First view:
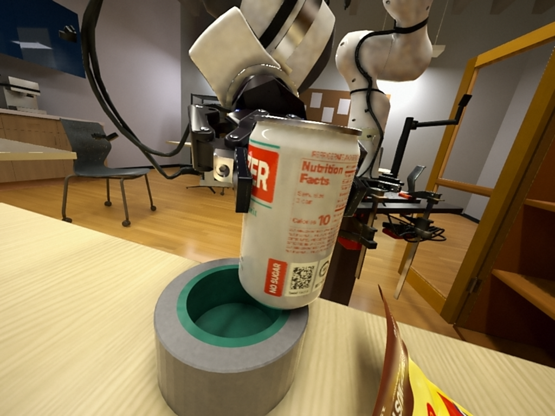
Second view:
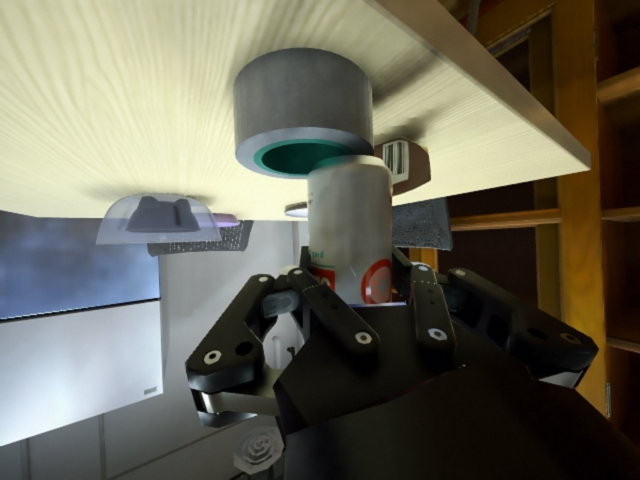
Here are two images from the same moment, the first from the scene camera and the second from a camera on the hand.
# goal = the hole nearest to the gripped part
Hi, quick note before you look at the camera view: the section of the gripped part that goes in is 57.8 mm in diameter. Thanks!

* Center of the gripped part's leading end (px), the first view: [279, 283]
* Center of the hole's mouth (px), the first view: [237, 295]
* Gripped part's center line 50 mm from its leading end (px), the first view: [290, 218]
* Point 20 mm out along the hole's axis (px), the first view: [239, 269]
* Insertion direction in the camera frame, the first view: [-0.13, 0.95, 0.29]
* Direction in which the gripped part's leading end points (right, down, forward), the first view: [-0.13, 0.92, 0.37]
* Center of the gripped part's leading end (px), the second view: [348, 164]
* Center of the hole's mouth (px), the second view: [306, 161]
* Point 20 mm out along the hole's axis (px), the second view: [307, 190]
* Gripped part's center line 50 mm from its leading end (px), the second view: [348, 237]
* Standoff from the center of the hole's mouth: 4.3 mm
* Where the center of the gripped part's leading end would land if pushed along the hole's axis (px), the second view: [348, 158]
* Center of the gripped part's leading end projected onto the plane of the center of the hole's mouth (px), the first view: [278, 288]

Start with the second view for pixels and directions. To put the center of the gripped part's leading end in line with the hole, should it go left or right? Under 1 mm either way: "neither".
Left

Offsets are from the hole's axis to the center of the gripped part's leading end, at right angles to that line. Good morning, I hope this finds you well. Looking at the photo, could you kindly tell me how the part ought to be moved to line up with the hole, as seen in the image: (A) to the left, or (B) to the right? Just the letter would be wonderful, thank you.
A

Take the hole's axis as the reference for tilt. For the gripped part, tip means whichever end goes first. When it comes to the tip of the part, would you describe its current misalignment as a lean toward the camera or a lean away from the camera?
Toward

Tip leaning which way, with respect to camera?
Toward the camera.

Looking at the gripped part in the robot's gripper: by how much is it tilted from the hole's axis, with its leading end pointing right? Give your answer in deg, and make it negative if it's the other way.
1

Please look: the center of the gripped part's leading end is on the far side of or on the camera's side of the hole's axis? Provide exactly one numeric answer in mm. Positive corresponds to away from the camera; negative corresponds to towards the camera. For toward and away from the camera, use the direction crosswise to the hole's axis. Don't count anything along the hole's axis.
-2.2
